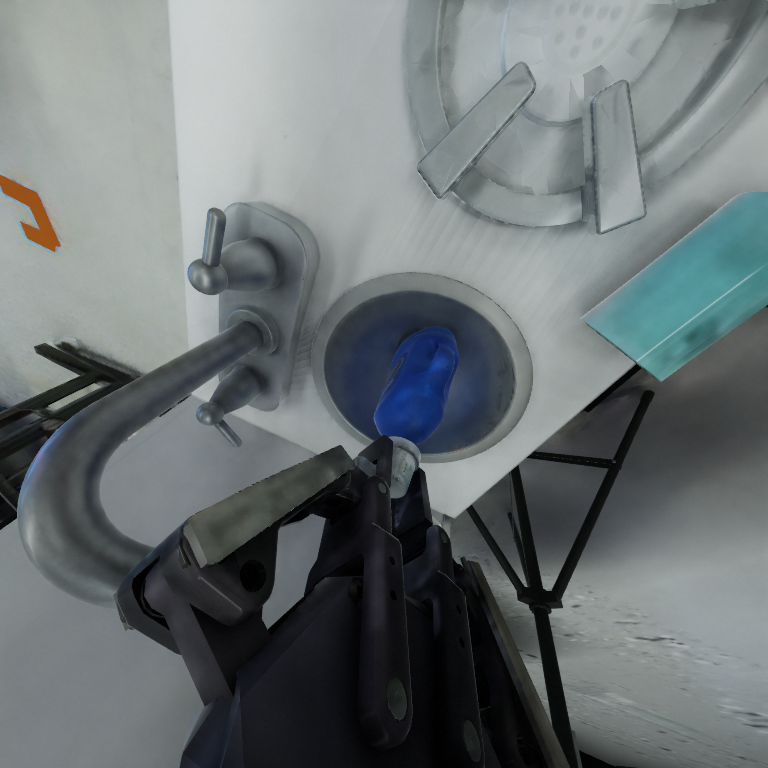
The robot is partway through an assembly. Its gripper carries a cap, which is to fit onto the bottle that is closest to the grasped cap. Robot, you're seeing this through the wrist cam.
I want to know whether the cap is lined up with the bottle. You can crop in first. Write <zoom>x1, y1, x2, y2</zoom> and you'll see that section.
<zoom>350, 400, 450, 500</zoom>
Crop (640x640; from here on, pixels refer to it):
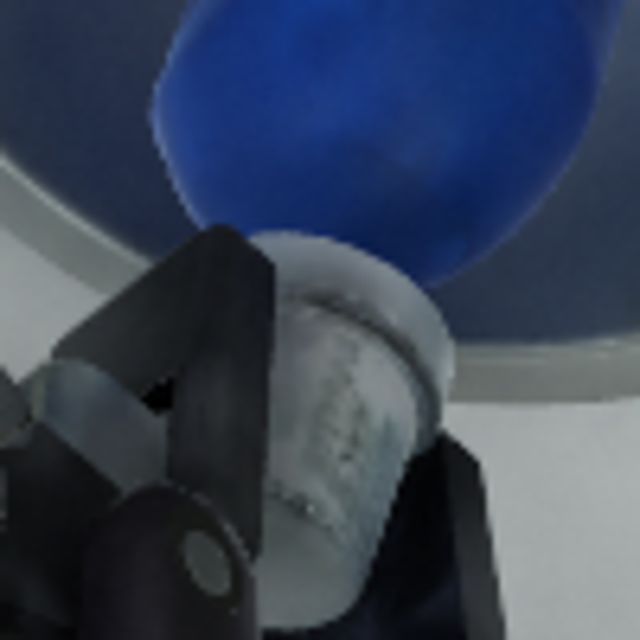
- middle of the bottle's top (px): (352, 219)
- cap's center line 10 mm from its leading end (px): (288, 418)
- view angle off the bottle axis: 44°

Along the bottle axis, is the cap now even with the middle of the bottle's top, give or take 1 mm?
no
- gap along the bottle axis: 1.24 cm
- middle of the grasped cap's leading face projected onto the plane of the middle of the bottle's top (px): (340, 238)

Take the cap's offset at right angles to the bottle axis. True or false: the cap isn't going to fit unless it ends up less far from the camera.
True

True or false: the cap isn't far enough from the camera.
False

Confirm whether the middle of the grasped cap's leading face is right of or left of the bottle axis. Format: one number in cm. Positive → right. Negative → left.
-0.07
